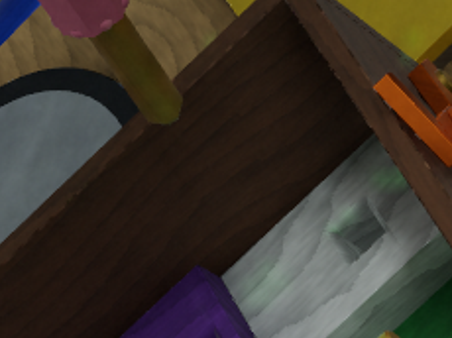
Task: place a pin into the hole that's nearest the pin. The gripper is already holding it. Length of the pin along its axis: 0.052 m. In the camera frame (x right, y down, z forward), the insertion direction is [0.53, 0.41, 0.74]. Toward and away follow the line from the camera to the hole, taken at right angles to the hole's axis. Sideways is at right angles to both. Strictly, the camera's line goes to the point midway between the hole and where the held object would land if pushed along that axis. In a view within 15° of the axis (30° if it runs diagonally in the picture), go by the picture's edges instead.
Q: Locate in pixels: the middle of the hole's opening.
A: [356, 229]
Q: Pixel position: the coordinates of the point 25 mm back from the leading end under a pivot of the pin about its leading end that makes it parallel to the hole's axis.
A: [57, 40]
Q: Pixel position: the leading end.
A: [169, 115]
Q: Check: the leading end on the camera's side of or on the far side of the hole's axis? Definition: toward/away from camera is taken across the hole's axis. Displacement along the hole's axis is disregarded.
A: camera's side
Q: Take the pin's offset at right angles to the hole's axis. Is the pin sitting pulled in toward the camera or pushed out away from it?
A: Pulled in toward the camera, 5.7 mm.
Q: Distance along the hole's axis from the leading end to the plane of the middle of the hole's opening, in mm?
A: 52.7 mm
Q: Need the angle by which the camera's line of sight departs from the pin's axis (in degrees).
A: 39 deg
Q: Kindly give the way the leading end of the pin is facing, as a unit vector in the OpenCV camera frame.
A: [0.27, 0.51, 0.81]
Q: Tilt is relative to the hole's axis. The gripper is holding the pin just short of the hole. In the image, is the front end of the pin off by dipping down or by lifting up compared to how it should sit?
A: down
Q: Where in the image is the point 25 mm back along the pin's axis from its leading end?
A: [103, 20]
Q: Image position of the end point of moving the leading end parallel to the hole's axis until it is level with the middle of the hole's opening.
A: [374, 251]
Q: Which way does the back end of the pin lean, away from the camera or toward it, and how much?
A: Toward the camera, 10 degrees.
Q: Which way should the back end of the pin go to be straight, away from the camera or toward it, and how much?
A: Away from the camera, 10 degrees.
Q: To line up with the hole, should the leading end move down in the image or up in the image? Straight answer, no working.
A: up
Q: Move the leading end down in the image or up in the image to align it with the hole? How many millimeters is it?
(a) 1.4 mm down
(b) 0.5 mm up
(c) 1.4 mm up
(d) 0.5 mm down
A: c
